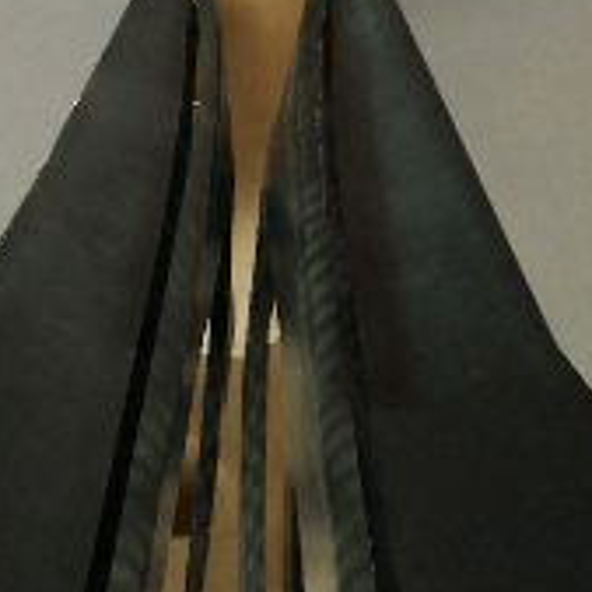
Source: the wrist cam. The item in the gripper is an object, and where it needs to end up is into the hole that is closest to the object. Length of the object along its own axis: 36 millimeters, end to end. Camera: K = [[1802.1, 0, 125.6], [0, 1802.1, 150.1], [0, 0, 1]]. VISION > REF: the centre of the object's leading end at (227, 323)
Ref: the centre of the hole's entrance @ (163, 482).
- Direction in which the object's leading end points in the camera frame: [-0.01, 0.72, 0.69]
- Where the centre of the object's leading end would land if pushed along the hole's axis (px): (214, 454)
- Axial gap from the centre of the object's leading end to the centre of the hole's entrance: 16.4 mm
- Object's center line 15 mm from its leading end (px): (239, 161)
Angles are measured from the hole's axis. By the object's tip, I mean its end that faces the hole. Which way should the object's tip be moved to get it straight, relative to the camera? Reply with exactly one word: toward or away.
away
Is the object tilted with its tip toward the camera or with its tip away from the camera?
It's tilted 5.0° with its tip toward the camera.
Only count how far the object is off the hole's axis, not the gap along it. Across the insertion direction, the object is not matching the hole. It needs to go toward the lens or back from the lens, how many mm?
Toward the lens, 2.7 mm.
